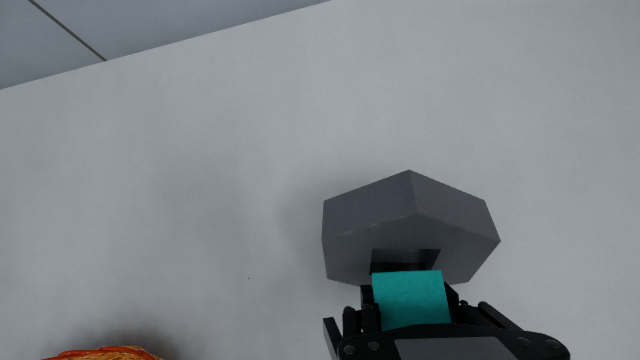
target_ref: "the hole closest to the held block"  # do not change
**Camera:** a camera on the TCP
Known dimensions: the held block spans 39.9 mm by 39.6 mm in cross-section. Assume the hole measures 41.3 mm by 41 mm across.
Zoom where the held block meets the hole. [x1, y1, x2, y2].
[320, 210, 460, 350]
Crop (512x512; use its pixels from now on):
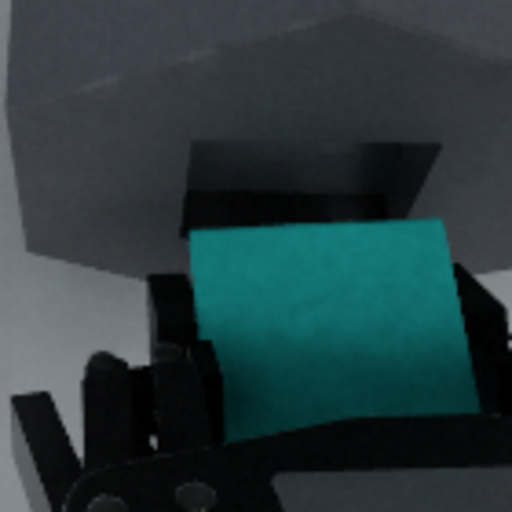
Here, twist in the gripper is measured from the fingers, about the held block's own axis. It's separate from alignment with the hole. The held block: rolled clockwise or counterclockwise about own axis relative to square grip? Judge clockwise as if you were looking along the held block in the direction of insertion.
Counterclockwise
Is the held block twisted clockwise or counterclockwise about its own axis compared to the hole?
Counterclockwise
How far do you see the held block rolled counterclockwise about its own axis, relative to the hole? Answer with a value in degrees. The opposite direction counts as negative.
+7
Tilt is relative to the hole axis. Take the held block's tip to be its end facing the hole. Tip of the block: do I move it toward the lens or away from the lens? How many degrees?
Away from the lens, 15°
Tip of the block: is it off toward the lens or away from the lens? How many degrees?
Toward the lens, 15°
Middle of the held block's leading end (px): [305, 239]
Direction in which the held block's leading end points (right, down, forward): [-0.02, -0.90, 0.44]
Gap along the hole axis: 0.82 cm
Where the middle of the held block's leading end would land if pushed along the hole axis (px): [299, 195]
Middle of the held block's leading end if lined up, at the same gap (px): [305, 239]
